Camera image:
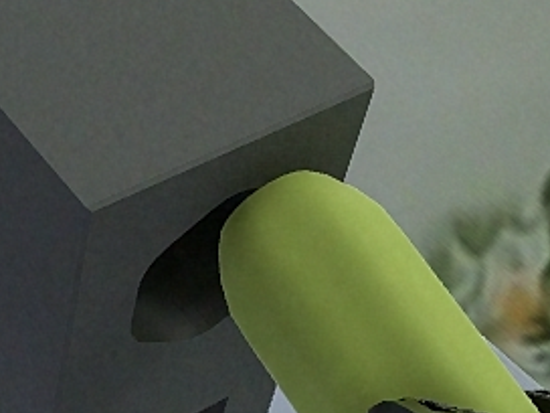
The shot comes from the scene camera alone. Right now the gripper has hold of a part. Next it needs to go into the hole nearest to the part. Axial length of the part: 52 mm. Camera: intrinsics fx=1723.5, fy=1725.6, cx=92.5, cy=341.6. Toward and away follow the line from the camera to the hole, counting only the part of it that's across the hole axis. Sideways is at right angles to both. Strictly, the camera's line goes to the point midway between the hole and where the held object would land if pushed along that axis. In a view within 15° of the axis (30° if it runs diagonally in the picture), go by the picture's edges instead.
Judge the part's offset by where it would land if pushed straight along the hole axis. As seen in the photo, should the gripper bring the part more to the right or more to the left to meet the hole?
It should bring it more to the left.
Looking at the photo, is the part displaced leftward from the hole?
No
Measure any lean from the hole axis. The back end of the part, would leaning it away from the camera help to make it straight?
No
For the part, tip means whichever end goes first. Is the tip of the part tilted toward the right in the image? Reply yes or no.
yes
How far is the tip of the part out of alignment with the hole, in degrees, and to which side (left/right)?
6.6 degrees, right
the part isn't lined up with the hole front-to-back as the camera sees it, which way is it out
forward, toward the camera
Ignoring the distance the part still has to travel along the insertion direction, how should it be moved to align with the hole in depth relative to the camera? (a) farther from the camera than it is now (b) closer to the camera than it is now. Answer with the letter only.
a
